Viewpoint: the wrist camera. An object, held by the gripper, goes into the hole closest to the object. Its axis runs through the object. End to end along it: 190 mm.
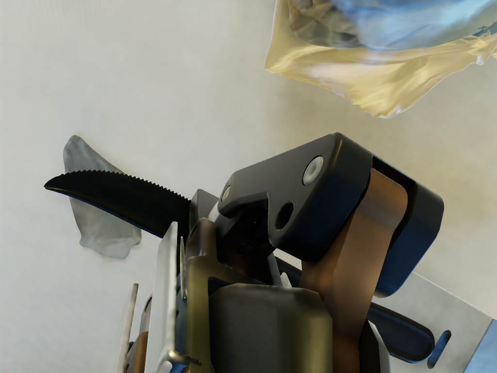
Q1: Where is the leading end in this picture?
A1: (431, 351)

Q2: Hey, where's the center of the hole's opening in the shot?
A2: (438, 348)

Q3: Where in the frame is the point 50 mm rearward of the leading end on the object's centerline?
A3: (350, 311)

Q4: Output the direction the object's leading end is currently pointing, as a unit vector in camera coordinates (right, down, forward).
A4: [0.85, 0.46, 0.25]

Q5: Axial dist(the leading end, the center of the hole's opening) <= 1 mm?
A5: No

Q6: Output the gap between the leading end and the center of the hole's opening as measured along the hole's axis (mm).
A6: 8.3 mm

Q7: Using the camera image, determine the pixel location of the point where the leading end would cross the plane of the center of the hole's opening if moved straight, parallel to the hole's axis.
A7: (443, 357)

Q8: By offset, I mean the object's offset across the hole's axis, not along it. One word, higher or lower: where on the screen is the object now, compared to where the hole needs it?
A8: lower

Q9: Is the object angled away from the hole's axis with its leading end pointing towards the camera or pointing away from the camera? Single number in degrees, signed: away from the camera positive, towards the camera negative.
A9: -1

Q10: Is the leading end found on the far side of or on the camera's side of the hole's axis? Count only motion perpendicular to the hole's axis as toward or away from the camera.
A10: Camera's side

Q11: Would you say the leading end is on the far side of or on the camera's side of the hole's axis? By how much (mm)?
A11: Camera's side, 4.9 mm

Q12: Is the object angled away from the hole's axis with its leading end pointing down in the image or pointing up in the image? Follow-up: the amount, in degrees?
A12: Down, 1 deg

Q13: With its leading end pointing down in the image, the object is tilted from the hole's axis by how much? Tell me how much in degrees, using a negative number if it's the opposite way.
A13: 1
